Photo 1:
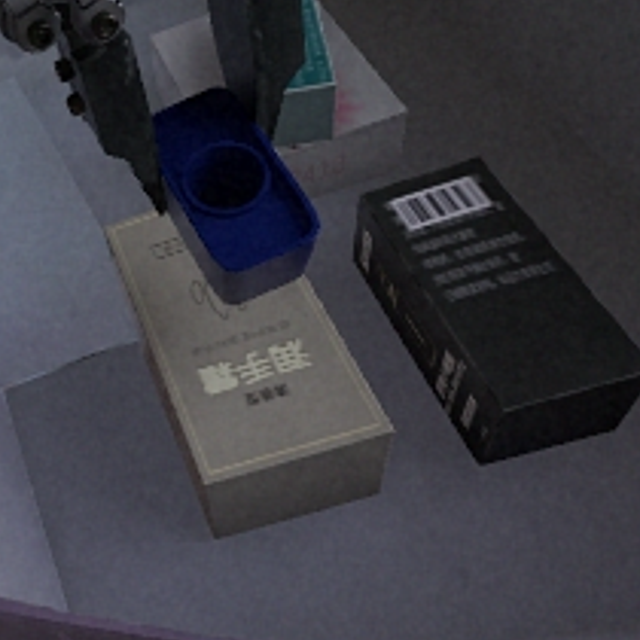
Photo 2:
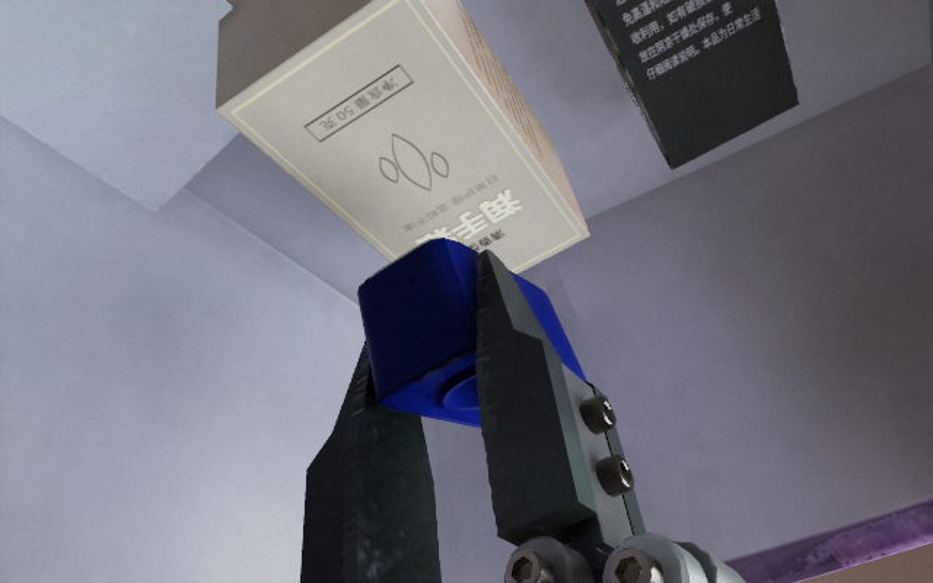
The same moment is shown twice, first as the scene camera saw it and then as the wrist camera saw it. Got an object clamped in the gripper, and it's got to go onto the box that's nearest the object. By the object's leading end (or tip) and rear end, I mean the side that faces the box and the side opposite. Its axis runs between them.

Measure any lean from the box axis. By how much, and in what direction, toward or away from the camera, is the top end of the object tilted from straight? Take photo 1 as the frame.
11° toward the camera
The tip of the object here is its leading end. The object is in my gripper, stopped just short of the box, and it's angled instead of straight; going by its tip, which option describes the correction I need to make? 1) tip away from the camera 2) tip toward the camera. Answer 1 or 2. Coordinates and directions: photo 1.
2
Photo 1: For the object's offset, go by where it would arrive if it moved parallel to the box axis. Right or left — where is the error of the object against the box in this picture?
Right
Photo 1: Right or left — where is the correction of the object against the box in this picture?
Left
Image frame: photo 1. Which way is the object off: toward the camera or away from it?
Away from the camera, 4.3 mm.
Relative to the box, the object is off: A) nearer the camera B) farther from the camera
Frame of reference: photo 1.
B
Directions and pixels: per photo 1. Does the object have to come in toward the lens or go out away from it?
in
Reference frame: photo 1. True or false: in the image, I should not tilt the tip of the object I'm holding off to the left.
True
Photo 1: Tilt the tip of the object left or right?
Right
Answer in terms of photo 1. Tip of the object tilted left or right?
Left
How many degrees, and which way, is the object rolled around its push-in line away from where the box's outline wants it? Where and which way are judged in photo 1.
7° counterclockwise.
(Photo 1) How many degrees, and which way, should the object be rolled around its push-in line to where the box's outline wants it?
7° clockwise.
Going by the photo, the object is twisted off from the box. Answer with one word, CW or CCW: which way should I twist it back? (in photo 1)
CW
